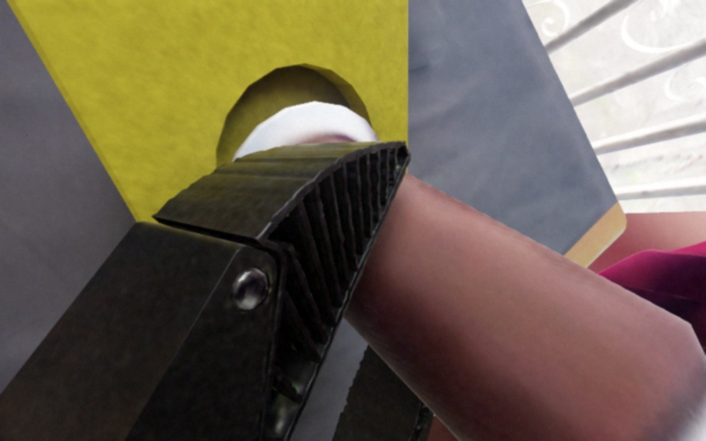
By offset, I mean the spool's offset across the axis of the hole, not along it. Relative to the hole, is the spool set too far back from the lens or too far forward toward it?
Too far back from the lens, 2.9 mm.
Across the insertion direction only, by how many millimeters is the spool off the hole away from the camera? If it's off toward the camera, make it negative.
+2.9 mm
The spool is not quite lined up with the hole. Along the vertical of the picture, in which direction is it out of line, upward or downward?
Downward
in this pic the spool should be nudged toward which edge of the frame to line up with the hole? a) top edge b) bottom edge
a
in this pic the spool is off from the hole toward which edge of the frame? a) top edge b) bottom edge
b
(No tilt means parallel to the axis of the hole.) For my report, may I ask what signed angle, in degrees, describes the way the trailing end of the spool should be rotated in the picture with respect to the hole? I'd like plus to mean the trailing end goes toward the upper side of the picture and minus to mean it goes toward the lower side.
+6.5°
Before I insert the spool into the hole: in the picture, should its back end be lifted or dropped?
Lifted
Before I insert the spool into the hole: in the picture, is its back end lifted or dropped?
Dropped
